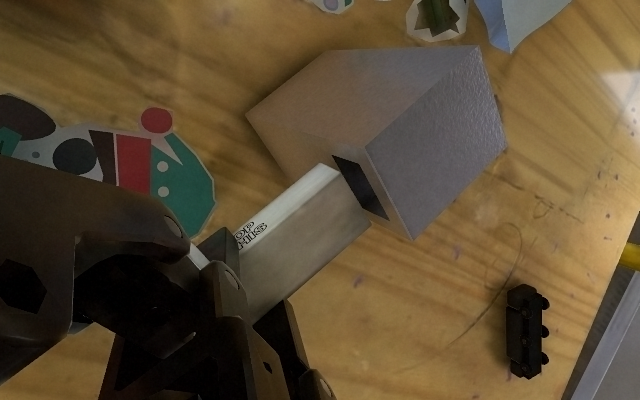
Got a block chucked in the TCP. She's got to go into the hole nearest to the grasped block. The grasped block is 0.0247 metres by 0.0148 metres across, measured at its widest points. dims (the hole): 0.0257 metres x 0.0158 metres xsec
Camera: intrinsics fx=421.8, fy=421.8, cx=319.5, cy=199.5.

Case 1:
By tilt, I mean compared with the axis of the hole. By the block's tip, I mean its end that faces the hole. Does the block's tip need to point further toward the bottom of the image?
No
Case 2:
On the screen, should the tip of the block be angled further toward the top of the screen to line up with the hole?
Yes
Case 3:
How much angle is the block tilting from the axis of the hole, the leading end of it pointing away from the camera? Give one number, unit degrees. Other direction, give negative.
-4
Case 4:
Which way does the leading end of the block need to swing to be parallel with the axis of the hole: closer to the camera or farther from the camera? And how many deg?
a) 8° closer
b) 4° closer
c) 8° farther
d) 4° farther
d
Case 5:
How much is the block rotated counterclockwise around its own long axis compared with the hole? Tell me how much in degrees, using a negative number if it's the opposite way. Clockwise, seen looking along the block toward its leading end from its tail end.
2
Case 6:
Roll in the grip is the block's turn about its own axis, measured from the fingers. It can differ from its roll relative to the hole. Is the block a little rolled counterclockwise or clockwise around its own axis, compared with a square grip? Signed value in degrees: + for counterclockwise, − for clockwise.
-11
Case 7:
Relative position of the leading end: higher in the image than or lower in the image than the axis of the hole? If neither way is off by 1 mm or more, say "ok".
Higher
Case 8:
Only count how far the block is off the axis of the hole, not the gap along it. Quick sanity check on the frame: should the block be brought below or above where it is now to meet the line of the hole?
Below
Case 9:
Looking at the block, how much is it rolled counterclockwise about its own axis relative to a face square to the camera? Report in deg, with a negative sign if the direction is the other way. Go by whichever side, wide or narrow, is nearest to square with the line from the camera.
-33
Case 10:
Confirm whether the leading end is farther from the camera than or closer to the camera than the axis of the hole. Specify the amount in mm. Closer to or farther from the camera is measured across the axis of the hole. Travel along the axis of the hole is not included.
Farther, 5.8 mm
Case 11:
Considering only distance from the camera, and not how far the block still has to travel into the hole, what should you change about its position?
Move it closer to the camera
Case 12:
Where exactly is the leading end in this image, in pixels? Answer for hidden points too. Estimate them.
[346, 193]
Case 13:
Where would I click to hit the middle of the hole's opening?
[360, 188]
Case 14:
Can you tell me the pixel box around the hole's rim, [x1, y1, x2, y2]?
[330, 154, 390, 221]
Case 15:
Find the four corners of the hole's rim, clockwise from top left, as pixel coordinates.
[330, 154], [358, 163], [390, 221], [362, 208]
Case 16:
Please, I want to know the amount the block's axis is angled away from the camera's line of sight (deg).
76°
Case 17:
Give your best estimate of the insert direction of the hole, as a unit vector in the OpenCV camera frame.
[0.72, -0.65, 0.24]
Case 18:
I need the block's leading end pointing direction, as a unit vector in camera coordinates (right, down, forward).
[0.76, -0.63, 0.18]
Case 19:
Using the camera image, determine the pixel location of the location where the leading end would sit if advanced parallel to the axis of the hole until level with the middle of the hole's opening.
[352, 187]
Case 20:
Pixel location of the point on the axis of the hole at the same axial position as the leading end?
[354, 194]
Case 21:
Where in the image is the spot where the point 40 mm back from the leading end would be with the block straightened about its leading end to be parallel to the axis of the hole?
[259, 273]
